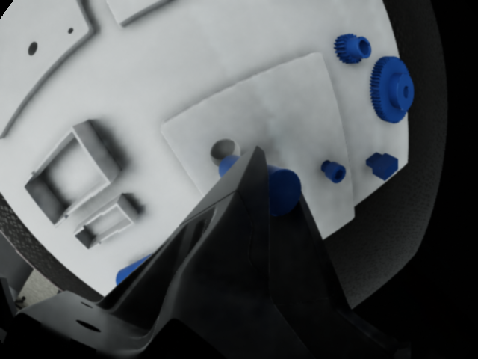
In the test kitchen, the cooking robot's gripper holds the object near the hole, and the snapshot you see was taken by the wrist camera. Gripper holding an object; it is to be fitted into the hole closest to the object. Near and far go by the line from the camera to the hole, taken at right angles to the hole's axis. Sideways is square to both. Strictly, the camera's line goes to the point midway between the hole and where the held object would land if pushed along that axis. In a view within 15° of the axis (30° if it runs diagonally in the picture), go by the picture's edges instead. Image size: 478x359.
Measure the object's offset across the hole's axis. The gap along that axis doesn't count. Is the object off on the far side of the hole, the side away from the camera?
Yes
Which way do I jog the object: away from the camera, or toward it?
toward
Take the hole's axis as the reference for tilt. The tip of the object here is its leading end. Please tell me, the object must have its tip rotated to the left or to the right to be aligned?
To the right.
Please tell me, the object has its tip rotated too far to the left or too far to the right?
Too far to the left.
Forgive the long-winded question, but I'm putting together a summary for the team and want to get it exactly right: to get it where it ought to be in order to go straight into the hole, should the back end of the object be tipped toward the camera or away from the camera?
Away
